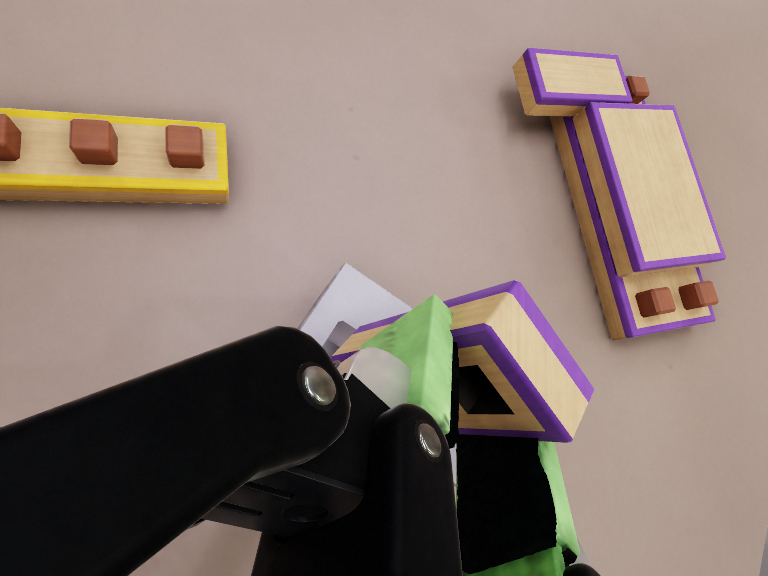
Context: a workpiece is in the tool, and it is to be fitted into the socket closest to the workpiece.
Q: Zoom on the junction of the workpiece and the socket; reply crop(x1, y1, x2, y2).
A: crop(250, 216, 610, 576)
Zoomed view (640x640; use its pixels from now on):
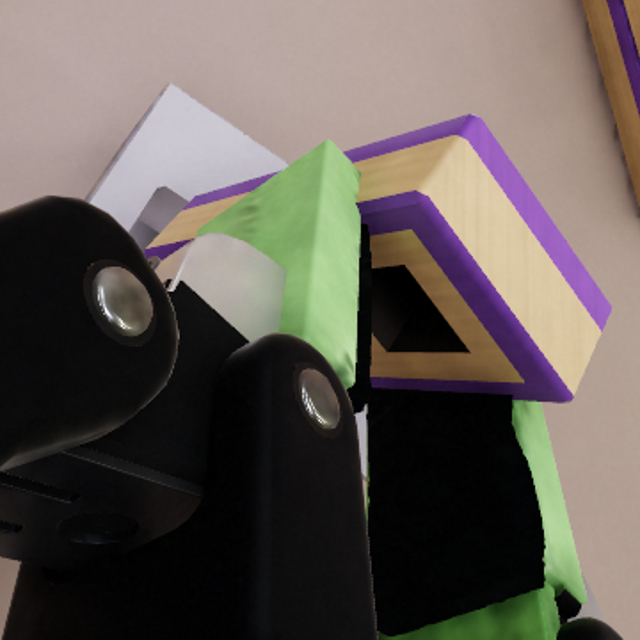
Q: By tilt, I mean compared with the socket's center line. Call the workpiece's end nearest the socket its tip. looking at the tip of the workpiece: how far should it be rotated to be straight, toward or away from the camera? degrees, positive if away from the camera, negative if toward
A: +16°
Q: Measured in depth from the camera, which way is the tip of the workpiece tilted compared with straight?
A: Toward the camera
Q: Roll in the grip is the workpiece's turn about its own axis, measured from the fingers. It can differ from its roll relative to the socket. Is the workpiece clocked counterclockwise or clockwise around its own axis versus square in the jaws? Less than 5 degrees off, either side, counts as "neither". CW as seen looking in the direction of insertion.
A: Clockwise
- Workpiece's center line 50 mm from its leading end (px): [436, 266]
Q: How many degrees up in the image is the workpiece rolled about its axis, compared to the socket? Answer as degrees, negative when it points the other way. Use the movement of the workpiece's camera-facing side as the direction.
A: 13
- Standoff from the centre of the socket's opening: 7 mm
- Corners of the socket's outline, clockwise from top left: [160, 182], [307, 281], [261, 368], [105, 267]
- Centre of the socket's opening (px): [210, 274]
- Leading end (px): [222, 289]
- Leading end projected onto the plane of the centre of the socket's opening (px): [211, 291]
